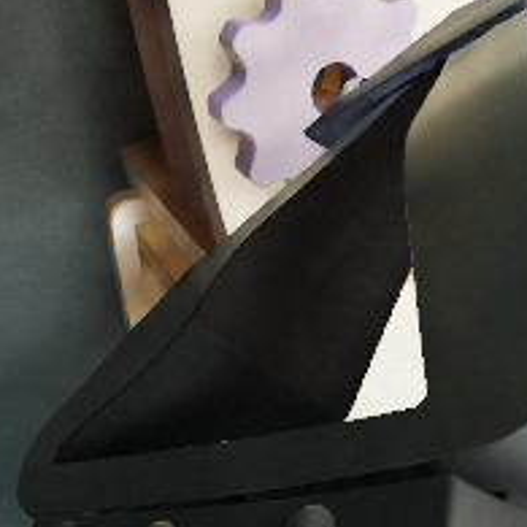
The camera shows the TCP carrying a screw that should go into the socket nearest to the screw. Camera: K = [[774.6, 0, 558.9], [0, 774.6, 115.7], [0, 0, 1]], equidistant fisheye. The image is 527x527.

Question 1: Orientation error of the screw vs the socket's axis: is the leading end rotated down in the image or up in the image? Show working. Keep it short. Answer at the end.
Leading end at (358, 103)
10 mm back along its center line: (386, 104)
If it were straight, that would be at (386, 115)
The difference has a component of 10.1 px up in the image
At about 5.47 px/mm, that's 10.1 / 5.47 = 1.8 mm
Its back end leans asin(1.8 / 10) = 10° that way, so its leading end points down in the image
Final answer: down
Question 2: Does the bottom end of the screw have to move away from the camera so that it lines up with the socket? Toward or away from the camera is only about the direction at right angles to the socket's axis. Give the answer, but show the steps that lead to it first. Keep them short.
Leading end at (358, 103), socket at (336, 89)
Gap along the axis ≈ 16.6 mm
Pushed straight in, it lands at (319, 87)
Its miss has a component of 17.0 px towards the camera
Scale that way ≈ 4.0 px/mm
Offset = 17.0 / 4.0 = 4.2 mm
Final answer: yes
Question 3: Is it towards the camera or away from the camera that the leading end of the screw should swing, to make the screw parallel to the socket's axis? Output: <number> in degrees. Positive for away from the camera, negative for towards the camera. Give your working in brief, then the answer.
Leading end at (358, 103)
10 mm back along its center line: (386, 104)
If it were straight, that would be at (386, 115)
The difference has a component of 2.7 px towards the camera
At about 4.42 px/mm, that's 2.7 / 4.42 = 0.6 mm
Its back end leans asin(0.6 / 10) = 3° that way, so its leading end points away from the camera
Final answer: -3
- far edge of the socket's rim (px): (357, 98)
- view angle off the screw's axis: 31 degrees
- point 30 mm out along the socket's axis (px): (415, 122)
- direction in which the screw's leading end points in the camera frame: [-0.72, -0.03, 0.69]
